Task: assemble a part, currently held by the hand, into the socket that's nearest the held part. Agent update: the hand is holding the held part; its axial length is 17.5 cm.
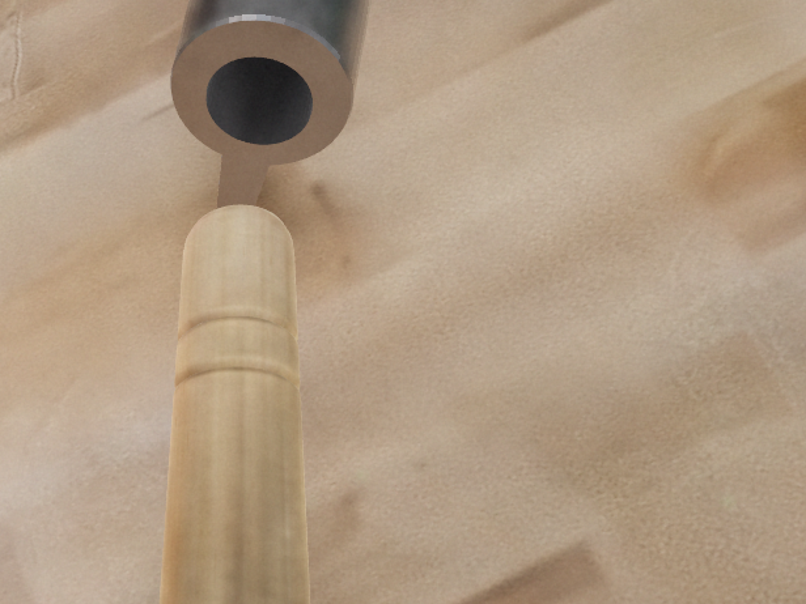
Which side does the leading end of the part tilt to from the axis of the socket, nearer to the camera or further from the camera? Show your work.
If it were straight, the part would be seen about 62° from end-on
It's seen about 49° from end-on
Its tail end leans 62 - 49 = 13° nearer to the camera, so its leading end points further from the camera
Final answer: Further
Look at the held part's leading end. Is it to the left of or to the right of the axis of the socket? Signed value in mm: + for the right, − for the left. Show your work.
Leading end at [238, 233], socket at [258, 105]
Gap along the axis ≈ 24.0 mm
Pushed straight in, it lands at [267, 95]
Its miss has a component of 7.1 px to the right
Scale that way ≈ 6.13 px/mm
Offset = 7.1 / 6.13 = 1.2 mm
Final answer: 1.2
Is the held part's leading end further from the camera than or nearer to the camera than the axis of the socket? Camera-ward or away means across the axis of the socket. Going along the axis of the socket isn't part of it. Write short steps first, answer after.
Leading end at [238, 233], socket at [258, 105]
Gap along the axis ≈ 24.0 mm
Pushed straight in, it lands at [267, 95]
Its miss has a component of 11.7 px nearer to the camera
Scale that way ≈ 4.84 px/mm
Offset = 11.7 / 4.84 = 2.4 mm
Final answer: Nearer
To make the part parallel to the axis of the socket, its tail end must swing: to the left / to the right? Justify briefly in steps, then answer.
Leading end at [238, 233]
50 mm back along its center line: [233, 578]
If it were straight, that would be at [168, 562]
The difference has a component of 59.6 px to the right
At about 7.84 px/mm, that's 59.6 / 7.84 = 7.6 mm
Its tail end leans asin(7.6 / 50) = 9° that way, so its leading end points to the left
Final answer: Left
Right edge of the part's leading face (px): [285, 237]
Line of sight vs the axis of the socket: 49°
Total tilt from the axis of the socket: 16°
